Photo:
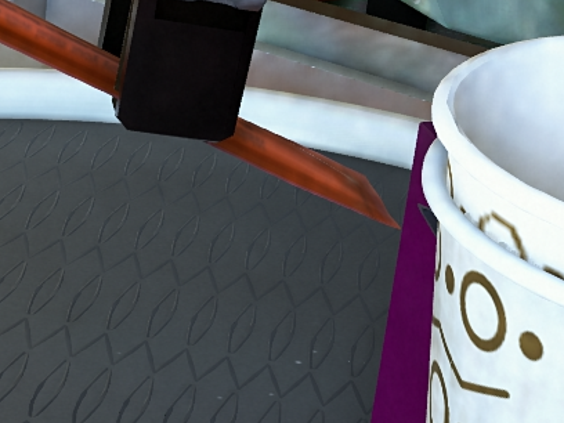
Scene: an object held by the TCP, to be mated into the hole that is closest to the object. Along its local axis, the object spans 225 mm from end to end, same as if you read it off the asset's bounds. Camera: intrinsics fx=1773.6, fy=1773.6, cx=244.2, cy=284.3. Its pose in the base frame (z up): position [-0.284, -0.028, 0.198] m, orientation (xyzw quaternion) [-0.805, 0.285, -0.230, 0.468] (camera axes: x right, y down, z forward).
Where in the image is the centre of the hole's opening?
[449, 235]
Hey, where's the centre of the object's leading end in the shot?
[382, 203]
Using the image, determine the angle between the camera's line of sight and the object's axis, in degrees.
65°
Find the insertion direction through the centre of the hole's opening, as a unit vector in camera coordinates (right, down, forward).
[0.95, -0.05, 0.30]
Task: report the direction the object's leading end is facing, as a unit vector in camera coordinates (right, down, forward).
[0.84, 0.38, 0.38]
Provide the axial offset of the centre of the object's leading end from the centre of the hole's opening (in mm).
15.9 mm
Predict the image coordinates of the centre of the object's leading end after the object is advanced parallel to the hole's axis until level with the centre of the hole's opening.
[458, 200]
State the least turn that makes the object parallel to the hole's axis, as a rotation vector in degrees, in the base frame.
[-11, -22, 6]
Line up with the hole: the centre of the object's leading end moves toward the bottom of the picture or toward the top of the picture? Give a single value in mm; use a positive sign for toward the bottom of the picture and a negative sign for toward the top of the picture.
6.8
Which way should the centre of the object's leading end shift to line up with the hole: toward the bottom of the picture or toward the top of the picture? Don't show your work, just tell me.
Down
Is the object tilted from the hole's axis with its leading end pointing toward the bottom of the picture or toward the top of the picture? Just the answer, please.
Down
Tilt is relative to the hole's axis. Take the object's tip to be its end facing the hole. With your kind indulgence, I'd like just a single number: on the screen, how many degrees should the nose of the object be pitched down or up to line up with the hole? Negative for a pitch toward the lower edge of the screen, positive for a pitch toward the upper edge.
+25°
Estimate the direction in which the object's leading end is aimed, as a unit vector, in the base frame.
[0.77, -0.48, -0.42]
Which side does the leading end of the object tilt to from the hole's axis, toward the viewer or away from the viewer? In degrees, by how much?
Away, 6°
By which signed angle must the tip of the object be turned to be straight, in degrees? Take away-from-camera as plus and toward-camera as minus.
-6°
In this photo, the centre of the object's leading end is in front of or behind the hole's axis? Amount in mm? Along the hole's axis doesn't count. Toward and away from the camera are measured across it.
In front, 5.1 mm
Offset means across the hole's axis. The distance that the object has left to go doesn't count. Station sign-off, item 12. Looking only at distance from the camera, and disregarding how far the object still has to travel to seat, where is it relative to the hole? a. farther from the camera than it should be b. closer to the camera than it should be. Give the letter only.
b
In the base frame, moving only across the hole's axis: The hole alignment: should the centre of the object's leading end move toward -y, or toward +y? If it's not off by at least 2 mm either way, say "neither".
neither
